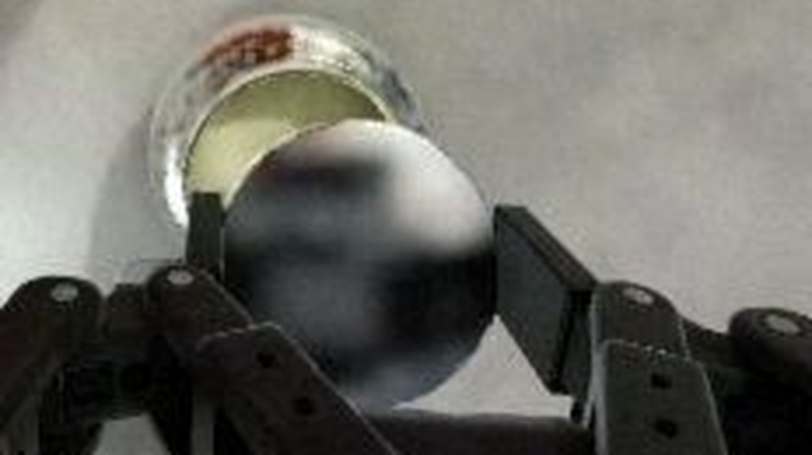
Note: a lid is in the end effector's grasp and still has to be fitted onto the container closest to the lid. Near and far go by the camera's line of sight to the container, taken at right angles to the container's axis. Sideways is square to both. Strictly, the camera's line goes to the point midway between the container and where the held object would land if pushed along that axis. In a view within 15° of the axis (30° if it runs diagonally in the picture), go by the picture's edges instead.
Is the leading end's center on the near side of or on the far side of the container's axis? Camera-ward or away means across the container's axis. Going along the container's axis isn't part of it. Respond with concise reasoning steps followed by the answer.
Leading end at x=347, y=255, container at x=300, y=186
Gap along the axis ≈ 11.4 mm
Pushed straight on, it lands at x=338, y=237
Its miss has a component of 62.5 px to the far side
Scale that way ≈ 3.84 px/mm
Offset = 62.5 / 3.84 = 16.3 mm
Answer: far side

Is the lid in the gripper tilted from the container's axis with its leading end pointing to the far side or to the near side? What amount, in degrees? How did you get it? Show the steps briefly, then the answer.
Leading end at x=347, y=255
10 mm back along its center line: x=356, y=261
If it were straight, that would be at x=356, y=272
The difference has a component of 9.5 px to the near side
At about 4.27 px/mm, that's 9.5 / 4.27 = 2.2 mm
Its rear end leans asin(2.2 / 10) = 13° that way, so its leading end points to the far side
Answer: 13° to the far side

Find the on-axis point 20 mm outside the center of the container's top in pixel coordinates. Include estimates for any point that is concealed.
x=312, y=212
